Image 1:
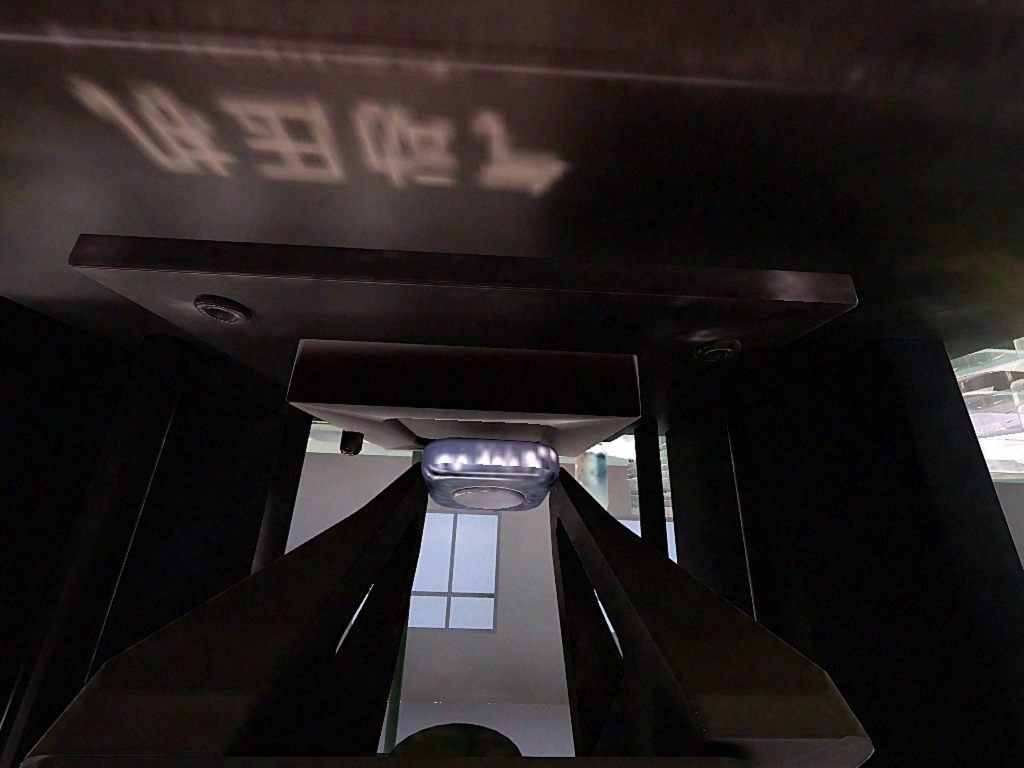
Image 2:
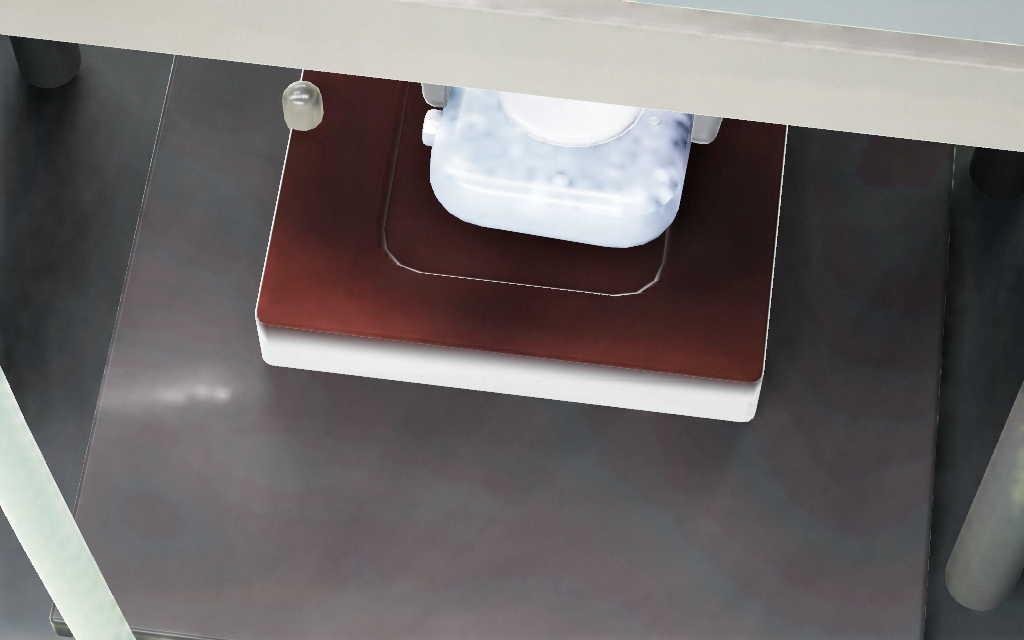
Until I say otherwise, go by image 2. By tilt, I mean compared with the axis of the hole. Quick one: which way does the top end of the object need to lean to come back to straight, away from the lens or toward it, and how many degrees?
Toward the lens, 13°
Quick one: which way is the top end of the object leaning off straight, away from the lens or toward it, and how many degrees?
Away from the lens, 13°
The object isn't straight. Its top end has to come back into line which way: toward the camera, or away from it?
toward
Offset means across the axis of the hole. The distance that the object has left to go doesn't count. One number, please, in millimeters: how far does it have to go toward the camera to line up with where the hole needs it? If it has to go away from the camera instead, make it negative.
-4 mm
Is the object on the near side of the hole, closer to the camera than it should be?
Yes
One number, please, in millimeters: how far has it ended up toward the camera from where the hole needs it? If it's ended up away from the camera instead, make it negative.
+4 mm
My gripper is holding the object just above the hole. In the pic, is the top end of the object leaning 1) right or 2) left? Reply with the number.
1
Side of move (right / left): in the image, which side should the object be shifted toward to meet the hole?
Left
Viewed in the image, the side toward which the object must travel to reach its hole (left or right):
Left
